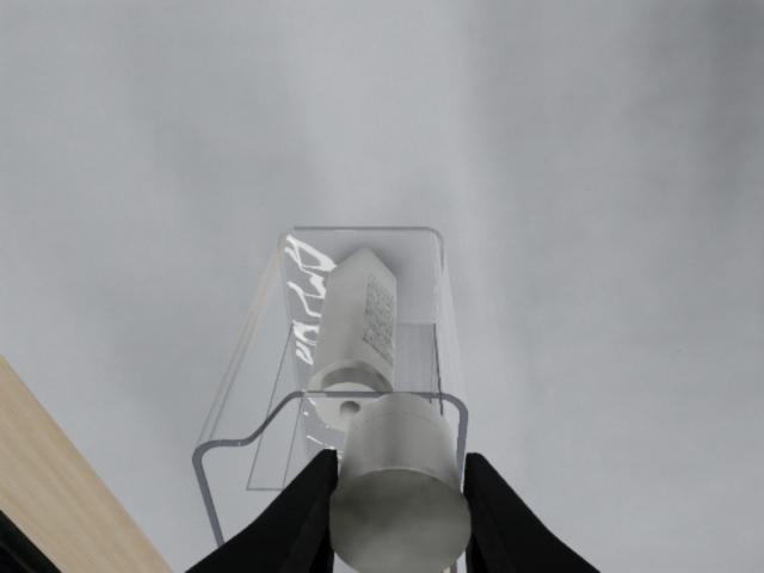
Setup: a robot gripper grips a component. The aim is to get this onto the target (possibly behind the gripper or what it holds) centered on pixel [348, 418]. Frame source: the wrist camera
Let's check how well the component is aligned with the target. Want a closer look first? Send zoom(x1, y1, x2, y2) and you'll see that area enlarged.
zoom(280, 243, 610, 573)
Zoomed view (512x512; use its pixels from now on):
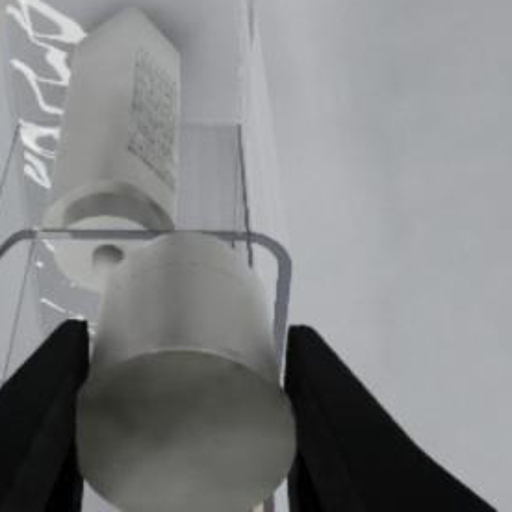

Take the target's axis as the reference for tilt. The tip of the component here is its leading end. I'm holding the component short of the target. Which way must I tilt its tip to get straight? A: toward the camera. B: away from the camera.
A

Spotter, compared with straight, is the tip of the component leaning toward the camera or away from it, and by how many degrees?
Away from the camera, 12°

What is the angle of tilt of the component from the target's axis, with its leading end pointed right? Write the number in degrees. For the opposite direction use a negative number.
+1

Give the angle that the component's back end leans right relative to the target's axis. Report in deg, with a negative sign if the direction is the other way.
-1

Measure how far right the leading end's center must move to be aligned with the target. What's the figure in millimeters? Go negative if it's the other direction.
-12.6

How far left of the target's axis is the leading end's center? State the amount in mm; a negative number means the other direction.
-12.6

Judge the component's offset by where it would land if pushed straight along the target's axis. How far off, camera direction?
15.6 mm too close to the camera.

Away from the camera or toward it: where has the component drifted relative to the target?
Toward it
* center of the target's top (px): (106, 272)
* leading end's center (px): (184, 303)
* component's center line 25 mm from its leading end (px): (182, 434)
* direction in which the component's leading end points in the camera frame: [0.04, -0.36, 0.93]
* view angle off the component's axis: 37°
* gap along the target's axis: 19.6 mm
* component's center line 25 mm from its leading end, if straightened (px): (183, 464)
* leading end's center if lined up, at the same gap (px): (95, 367)
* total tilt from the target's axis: 12°
